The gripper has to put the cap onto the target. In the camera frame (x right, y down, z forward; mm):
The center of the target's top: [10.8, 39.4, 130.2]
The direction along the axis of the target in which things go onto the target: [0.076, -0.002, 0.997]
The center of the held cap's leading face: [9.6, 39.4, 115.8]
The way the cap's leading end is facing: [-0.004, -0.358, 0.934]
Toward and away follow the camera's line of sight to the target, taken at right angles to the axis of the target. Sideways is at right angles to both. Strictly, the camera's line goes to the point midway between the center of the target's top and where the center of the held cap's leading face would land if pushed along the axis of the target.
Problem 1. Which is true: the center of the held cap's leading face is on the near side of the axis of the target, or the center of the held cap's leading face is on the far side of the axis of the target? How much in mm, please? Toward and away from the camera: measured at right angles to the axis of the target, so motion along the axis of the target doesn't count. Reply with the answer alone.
0 mm
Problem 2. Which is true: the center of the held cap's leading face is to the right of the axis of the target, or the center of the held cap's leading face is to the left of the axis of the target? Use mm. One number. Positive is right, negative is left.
0
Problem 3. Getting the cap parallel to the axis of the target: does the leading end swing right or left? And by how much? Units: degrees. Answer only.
Right, 4 degrees
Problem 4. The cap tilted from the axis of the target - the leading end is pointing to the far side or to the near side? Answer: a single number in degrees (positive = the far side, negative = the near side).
-21
